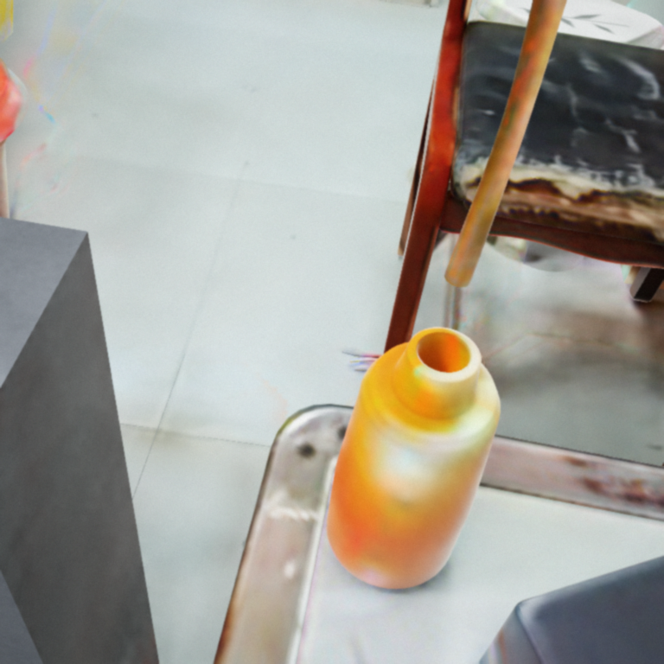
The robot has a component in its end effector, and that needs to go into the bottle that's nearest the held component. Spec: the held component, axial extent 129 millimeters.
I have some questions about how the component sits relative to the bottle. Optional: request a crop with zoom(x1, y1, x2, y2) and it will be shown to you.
zoom(280, 170, 560, 450)
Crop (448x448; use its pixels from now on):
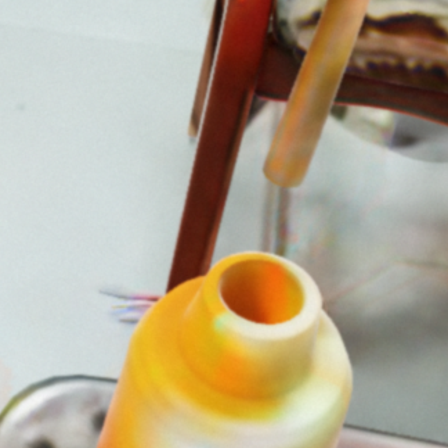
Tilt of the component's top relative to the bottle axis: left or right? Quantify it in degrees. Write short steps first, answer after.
Lower end at (282, 177)
30 mm back along its center line: (334, 21)
If it were straight, that would be at (328, 19)
The difference has a component of 5.8 px right
At about 7.29 px/mm, that's 5.8 / 7.29 = 0.8 mm
Its top leans asin(0.8 / 30) = 2° that way, so its lower end points left
So: right, 2°
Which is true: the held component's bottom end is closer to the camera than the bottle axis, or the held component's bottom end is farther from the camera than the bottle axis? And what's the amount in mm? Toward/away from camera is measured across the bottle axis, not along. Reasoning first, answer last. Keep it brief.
Lower end at (282, 177), bottle at (262, 292)
Gap along the axis ≈ 25.8 mm
Pushed straight in, it lands at (250, 287)
Its miss has a component of 1.2 px farther from the camera
Scale that way ≈ 4.24 px/mm
Offset = 1.2 / 4.24 = 0.3 mm
So: farther, 0.3 mm
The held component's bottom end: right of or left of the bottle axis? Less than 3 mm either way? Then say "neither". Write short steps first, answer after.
Lower end at (282, 177), bottle at (262, 292)
Gap along the axis ≈ 25.8 mm
Pushed straight in, it lands at (250, 287)
Its miss has a component of 13.1 px left
Scale that way ≈ 5.91 px/mm
Offset = 13.1 / 5.91 = 2.2 mm
So: neither
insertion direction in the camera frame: [-0.10, 0.68, 0.73]
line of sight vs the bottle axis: 44°
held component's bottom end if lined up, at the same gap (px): (295, 182)
